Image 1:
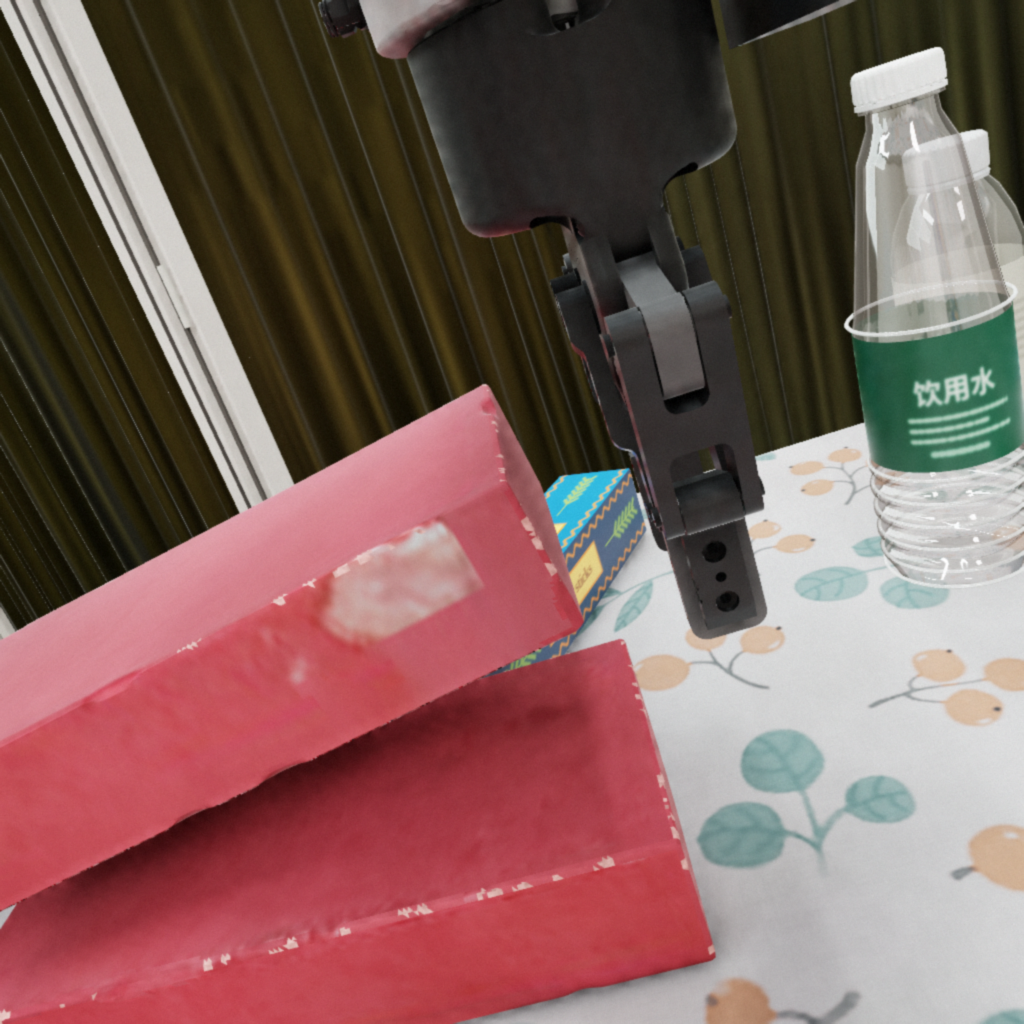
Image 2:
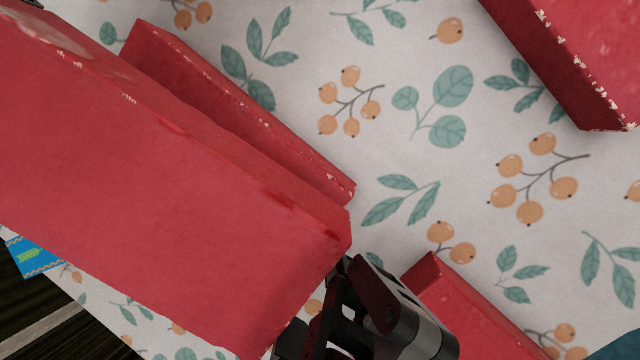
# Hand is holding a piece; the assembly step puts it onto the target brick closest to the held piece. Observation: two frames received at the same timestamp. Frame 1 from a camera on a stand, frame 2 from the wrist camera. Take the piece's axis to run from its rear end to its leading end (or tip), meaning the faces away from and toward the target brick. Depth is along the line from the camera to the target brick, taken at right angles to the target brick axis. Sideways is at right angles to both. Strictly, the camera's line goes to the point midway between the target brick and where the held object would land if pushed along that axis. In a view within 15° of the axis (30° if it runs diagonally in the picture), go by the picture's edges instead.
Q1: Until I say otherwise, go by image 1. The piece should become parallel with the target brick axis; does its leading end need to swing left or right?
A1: left
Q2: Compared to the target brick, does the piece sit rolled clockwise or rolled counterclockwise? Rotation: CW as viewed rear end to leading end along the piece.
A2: counterclockwise
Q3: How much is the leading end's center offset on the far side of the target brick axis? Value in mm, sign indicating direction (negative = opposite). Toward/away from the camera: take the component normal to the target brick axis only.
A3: 14.3
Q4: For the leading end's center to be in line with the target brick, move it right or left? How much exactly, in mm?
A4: right, 2.2 mm
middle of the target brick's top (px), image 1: (323, 808)
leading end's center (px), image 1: (258, 696)
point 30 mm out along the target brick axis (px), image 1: (289, 742)
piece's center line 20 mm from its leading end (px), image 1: (225, 652)
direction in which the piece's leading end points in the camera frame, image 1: [0.46, 0.82, 0.35]
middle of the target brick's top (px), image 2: (208, 157)
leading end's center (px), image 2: (173, 182)
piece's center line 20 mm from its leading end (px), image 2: (156, 191)
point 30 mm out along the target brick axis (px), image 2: (185, 160)
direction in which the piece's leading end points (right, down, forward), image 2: [0.06, -0.27, 0.96]
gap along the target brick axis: 43.9 mm
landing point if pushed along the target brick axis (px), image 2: (208, 173)
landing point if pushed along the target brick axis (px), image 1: (307, 792)
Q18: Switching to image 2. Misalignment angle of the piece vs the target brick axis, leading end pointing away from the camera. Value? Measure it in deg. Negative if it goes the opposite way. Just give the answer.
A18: 6.8
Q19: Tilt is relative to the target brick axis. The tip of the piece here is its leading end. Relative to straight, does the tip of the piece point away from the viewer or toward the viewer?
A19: away
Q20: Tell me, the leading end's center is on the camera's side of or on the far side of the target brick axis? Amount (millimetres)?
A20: far side, 3.7 mm
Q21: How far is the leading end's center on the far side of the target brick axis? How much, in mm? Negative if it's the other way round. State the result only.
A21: 3.7
